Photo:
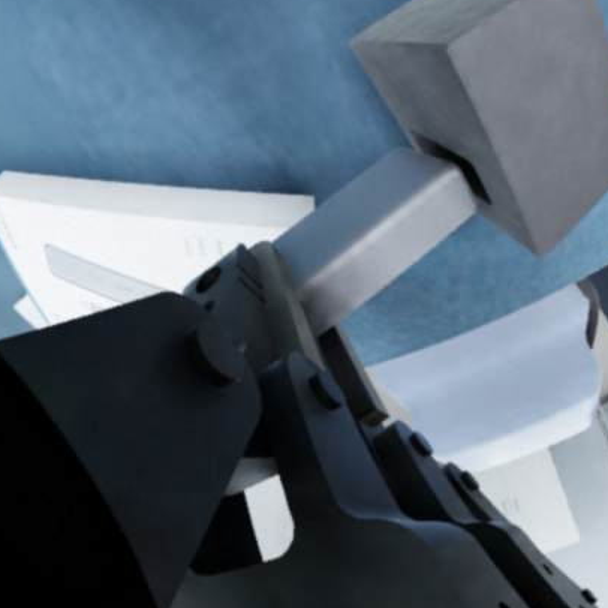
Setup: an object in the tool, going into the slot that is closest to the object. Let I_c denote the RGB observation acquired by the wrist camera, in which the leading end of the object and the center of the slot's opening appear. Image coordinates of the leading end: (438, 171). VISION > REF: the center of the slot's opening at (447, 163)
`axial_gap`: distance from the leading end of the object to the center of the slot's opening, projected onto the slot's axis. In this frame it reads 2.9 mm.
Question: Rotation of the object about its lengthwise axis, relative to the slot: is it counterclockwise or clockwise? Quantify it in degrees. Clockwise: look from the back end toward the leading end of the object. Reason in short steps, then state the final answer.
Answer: Across its leading end, its midline runs from (426, 150) to (449, 191)
Matched to the slot, that would run from (427, 151) to (447, 190)
So it's rolled about 7° counterclockwise
=> Counterclockwise, 7 degrees

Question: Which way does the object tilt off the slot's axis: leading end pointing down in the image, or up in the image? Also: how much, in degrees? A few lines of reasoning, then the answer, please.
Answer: Leading end at (438, 171)
30 mm back along its center line: (332, 254)
If it were straight, that would be at (333, 253)
The difference has a component of 0.6 px up in the image
At about 4.55 px/mm, that's 0.6 / 4.55 = 0.1 mm
Its back end leans asin(0.1 / 30) = 0° that way
=> 0 degrees

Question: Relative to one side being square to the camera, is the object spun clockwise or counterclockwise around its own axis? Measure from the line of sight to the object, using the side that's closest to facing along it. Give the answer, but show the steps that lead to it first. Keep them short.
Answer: Across its leading end, its midline runs from (426, 150) to (449, 191)
Square to the camera, that would run from (421, 151) to (454, 192)
So it's rolled about 27° clockwise
=> Clockwise

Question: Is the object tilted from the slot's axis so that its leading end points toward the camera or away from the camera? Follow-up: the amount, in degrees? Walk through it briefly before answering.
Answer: If it were straight, the object would be seen about 78° from end-on
It's seen about 73° from end-on
Its back end leans 78 - 73 = 5° toward the camera, so its leading end points away from the camera
=> Away, 5 degrees

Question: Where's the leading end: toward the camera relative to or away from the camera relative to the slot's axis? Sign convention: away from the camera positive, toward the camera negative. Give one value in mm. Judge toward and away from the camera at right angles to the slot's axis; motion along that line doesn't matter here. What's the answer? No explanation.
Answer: -0.1

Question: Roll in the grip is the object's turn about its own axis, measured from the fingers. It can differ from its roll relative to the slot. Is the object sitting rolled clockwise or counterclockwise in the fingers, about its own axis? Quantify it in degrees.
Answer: Counterclockwise, 7 degrees

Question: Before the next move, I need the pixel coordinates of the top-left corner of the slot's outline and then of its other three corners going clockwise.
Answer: (407, 127), (471, 162), (494, 207), (430, 164)

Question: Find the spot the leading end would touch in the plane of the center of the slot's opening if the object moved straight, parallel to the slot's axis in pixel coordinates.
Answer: (447, 163)
